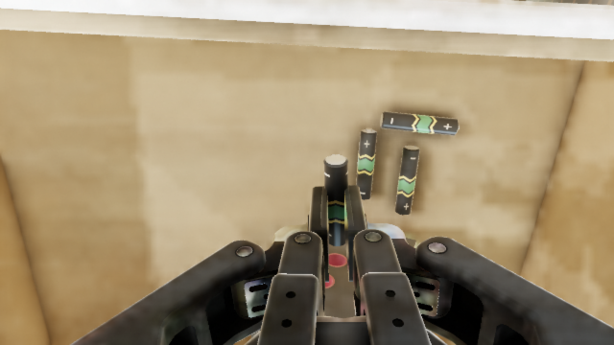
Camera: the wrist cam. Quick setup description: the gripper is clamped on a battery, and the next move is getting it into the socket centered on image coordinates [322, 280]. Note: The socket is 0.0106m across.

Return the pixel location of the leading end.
(337, 242)

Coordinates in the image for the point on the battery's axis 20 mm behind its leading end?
(336, 207)

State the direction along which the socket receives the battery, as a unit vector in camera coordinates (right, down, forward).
[-0.04, 0.92, 0.38]

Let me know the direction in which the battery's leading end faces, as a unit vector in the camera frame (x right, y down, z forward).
[0.05, 0.84, 0.54]

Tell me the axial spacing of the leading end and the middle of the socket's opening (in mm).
26

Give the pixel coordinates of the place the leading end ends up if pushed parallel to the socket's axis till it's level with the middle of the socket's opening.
(333, 288)

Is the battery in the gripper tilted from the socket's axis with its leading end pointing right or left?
Right

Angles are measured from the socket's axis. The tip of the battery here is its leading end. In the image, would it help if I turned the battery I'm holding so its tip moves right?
No

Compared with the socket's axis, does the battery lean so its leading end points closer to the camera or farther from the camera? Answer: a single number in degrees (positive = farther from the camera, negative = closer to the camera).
10.8

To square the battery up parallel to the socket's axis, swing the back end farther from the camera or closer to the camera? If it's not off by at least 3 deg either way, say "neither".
Farther

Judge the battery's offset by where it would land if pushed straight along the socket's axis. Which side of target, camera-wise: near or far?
Near.

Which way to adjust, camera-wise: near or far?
Far.
